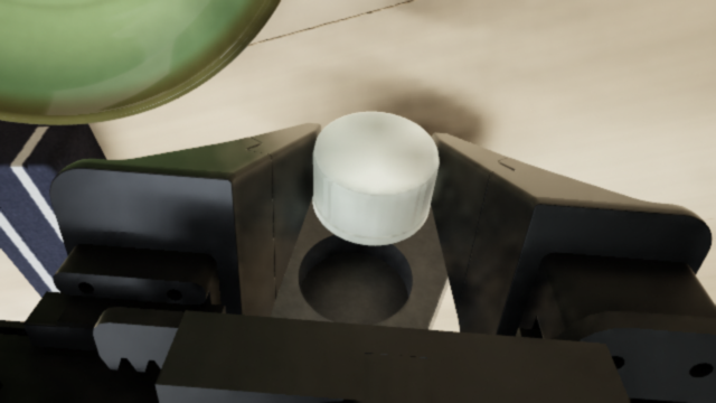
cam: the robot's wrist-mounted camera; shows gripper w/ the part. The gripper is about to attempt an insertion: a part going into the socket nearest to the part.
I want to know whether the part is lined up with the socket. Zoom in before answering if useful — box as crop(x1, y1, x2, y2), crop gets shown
crop(170, 80, 470, 380)
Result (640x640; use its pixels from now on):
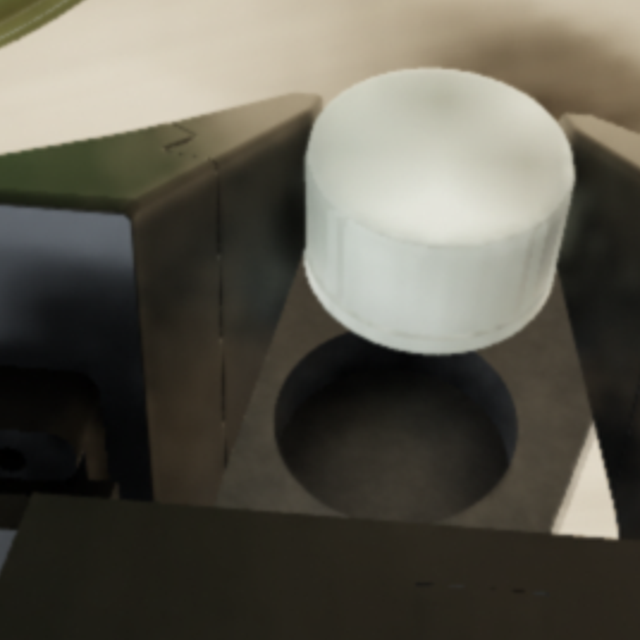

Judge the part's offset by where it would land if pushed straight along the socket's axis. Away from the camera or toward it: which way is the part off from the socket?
away

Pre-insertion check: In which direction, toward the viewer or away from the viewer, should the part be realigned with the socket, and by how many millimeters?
Toward the viewer, 2 mm

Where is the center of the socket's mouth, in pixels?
(396, 418)

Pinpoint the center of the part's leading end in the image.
(429, 258)

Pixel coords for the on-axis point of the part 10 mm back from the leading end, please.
(435, 203)

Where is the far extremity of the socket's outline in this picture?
(405, 326)

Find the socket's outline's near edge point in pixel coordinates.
(385, 525)

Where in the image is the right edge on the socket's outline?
(517, 430)

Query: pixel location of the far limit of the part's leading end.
(436, 173)

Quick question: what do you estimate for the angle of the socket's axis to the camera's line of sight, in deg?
36

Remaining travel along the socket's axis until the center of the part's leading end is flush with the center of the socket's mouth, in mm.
33 mm

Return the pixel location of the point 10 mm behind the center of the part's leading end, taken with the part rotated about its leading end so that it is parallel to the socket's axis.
(435, 202)

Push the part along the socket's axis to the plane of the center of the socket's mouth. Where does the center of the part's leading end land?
(413, 409)
